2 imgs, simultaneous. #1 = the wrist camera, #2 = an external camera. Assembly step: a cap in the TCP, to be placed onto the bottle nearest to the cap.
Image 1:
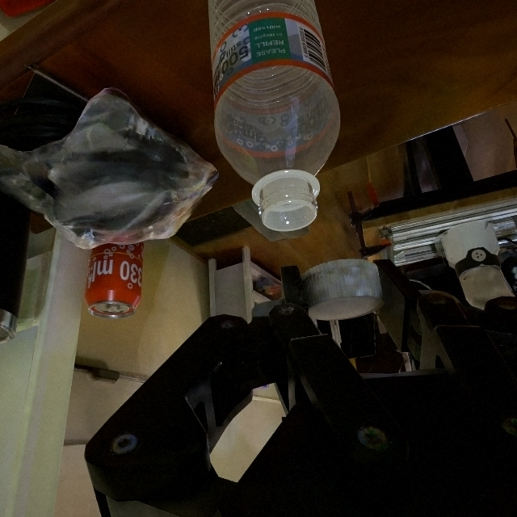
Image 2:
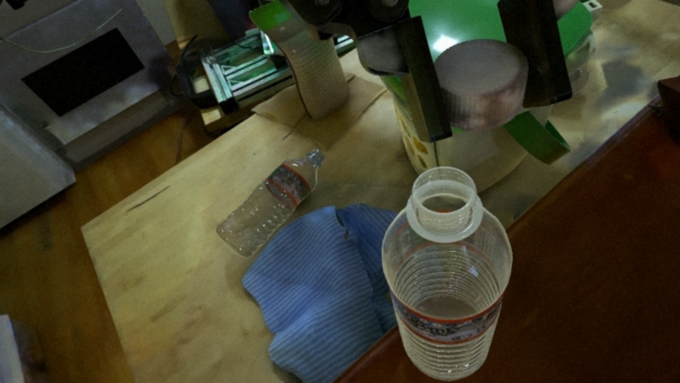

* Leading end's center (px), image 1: [338, 274]
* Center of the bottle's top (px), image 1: [289, 217]
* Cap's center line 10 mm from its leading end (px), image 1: [342, 298]
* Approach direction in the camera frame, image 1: [-0.08, -0.89, 0.44]
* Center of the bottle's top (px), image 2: [443, 190]
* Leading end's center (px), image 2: [475, 100]
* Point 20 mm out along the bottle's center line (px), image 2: [443, 157]
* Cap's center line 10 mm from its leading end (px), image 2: [477, 77]
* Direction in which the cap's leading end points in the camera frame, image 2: [0.21, 0.57, 0.79]
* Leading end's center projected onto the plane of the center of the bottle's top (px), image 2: [471, 162]
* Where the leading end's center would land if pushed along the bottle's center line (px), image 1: [325, 203]
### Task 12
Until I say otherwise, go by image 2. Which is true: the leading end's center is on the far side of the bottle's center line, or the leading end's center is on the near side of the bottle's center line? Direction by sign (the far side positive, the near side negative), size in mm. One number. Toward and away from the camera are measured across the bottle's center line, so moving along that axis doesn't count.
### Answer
14.7
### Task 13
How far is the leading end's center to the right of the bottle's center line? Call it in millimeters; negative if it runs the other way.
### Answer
10.4
